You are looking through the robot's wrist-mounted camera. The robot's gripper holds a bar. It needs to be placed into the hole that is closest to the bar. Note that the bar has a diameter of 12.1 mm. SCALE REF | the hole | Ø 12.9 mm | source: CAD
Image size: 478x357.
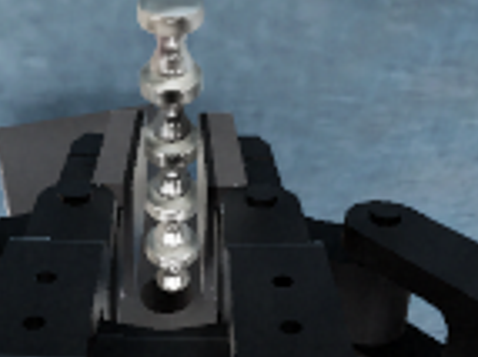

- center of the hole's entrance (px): (166, 294)
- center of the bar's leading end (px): (172, 281)
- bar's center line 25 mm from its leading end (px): (172, 211)
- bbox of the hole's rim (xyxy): [139, 276, 192, 313]
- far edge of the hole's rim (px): (166, 276)
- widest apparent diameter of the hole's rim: 53 px
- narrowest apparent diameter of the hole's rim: 37 px
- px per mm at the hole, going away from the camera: 2.9
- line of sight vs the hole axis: 44 degrees
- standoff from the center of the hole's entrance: 2.7 mm
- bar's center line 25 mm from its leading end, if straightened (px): (171, 203)
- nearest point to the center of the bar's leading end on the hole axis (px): (166, 286)
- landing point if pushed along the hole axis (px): (172, 289)
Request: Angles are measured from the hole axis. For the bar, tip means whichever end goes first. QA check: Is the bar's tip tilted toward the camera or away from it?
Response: The tip is tilted 6° away from the camera.
